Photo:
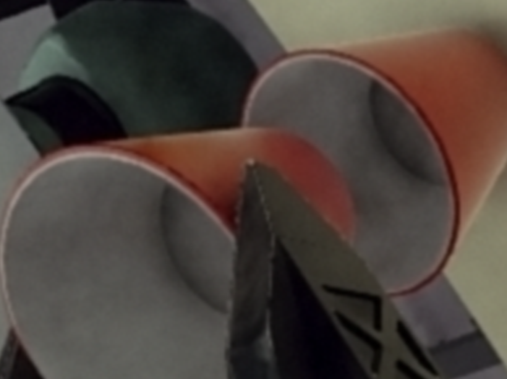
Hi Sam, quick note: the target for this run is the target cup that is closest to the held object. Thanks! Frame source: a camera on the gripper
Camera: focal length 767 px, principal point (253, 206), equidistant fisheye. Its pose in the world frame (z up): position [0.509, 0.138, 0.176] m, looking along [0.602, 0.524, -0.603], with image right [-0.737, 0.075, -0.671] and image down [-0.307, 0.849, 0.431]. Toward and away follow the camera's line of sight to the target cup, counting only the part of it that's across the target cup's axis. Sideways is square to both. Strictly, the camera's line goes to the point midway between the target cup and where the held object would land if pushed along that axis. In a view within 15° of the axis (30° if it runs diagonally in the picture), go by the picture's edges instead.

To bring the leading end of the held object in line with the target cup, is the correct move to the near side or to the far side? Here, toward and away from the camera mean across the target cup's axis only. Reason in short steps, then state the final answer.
Leading end at (273, 212), target cup at (340, 180)
Gap along the axis ≈ 9.6 mm
Pushed straight in, it lands at (303, 192)
Its miss has a component of 37.0 px to the far side
Scale that way ≈ 3.3 px/mm
Offset = 37.0 / 3.3 = 11.2 mm
So: Near side
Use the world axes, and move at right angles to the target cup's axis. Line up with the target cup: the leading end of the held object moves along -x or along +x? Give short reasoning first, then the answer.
Move toward the bottom of the picture ≈ 2.0 mm, along [-0.68, 0.73, 0.00]
Move to the far side ≈ -11.2 mm, along [0.73, 0.68, 0.00]
x: 2.0 × -0.68 + -11.2 × 0.73 = -9.5 mm
So: -x
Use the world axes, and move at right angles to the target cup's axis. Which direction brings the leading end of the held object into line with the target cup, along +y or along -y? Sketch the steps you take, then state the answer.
Move toward the bottom of the picture ≈ 2.0 mm, along [-0.68, 0.73, 0.00]
Move to the far side ≈ -11.2 mm, along [0.73, 0.68, 0.00]
y: 2.0 × 0.73 + -11.2 × 0.68 = -6.2 mm
So: -y
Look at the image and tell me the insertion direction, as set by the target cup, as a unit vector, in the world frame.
[0.00, 0.00, -1.00]
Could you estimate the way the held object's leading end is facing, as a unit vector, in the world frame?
[0.25, 0.20, -0.95]
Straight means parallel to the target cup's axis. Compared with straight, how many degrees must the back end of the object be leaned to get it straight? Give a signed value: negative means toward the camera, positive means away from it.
+18°
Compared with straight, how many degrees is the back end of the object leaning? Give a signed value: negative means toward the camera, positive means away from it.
-18°
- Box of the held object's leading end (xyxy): [198, 126, 356, 293]
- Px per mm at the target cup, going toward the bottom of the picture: 5.1
